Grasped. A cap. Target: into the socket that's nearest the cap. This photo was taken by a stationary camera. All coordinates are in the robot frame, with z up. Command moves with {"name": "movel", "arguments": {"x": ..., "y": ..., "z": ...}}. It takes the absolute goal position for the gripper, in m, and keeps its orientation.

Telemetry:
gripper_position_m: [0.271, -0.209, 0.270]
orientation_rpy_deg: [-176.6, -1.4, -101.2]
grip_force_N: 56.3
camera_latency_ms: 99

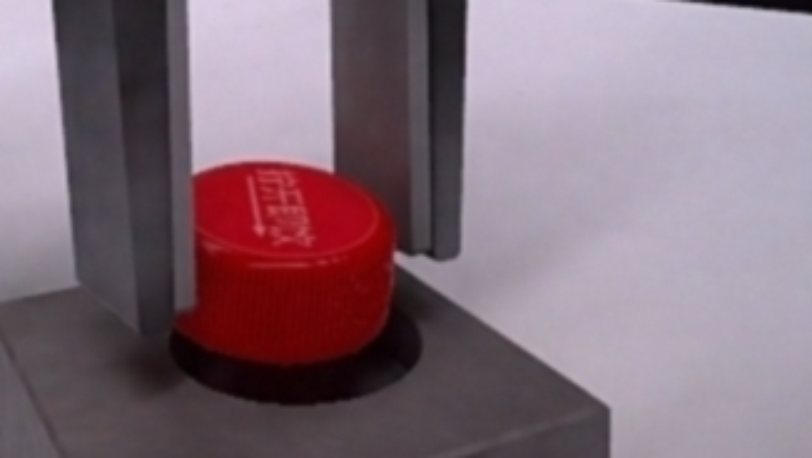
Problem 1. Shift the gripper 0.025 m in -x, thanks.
{"name": "movel", "arguments": {"x": 0.246, "y": -0.209, "z": 0.270}}
